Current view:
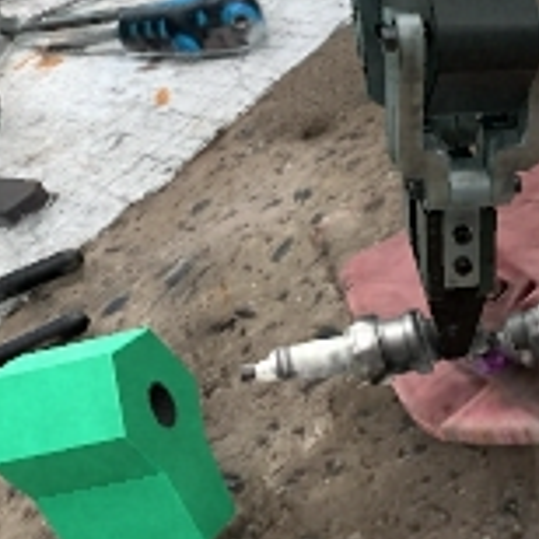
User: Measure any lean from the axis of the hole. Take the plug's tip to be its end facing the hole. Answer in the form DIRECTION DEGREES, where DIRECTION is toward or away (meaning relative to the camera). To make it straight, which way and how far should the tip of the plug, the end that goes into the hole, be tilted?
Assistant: away 11.0
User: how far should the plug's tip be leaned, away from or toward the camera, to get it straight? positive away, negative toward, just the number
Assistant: +11.0°
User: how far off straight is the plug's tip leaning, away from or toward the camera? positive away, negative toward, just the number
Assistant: -11.0°
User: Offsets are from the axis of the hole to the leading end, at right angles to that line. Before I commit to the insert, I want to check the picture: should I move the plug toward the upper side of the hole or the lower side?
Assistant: Move it toward the lower side in the picture.
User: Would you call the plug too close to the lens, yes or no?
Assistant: Yes
